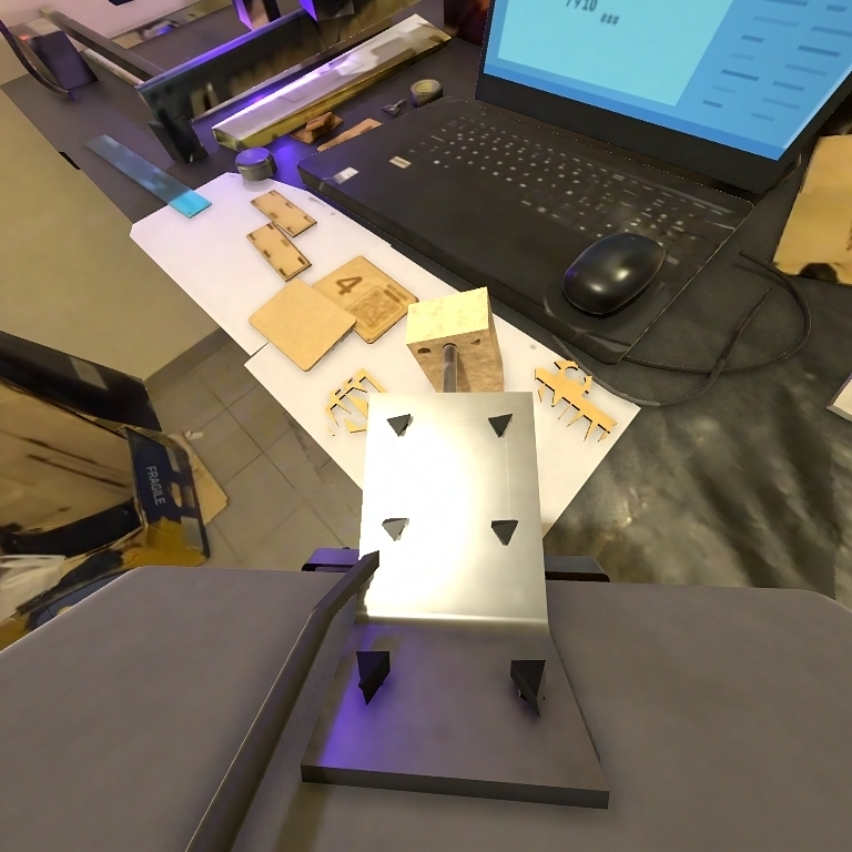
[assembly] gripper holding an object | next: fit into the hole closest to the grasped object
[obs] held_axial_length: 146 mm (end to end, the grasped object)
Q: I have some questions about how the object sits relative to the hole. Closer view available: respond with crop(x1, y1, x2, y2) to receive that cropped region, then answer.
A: crop(380, 300, 500, 420)
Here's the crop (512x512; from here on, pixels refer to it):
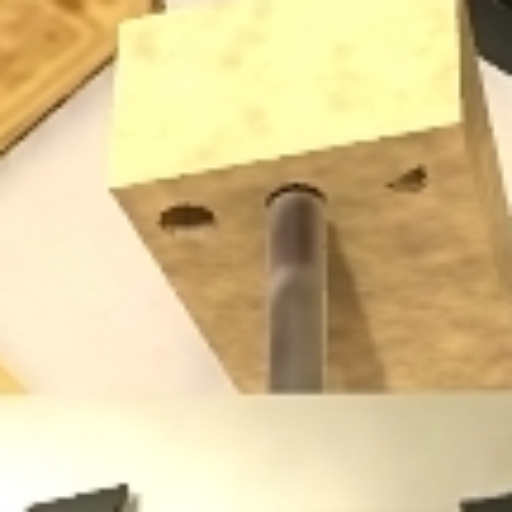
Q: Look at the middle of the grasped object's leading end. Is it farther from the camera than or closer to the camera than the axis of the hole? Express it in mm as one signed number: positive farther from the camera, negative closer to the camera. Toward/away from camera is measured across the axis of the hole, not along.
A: -1.9
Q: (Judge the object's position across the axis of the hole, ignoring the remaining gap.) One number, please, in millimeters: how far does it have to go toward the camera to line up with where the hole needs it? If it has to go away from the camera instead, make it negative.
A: -1.9 mm
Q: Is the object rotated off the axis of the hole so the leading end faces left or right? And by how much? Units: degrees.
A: 1° left
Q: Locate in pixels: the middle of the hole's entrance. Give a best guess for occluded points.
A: [297, 203]
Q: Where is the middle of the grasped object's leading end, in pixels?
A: [296, 210]
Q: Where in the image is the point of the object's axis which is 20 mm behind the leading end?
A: [296, 316]
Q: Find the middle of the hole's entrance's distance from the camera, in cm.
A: 20.3 cm
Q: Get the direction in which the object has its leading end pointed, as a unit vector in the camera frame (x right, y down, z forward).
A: [0.04, -0.86, 0.51]
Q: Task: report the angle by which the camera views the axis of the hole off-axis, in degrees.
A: 53
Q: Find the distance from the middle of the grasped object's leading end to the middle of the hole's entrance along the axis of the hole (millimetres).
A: 2.7
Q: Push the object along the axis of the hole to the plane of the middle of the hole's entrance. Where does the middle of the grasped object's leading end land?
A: [296, 195]
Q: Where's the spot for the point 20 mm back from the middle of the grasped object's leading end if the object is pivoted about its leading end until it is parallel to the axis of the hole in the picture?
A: [294, 327]
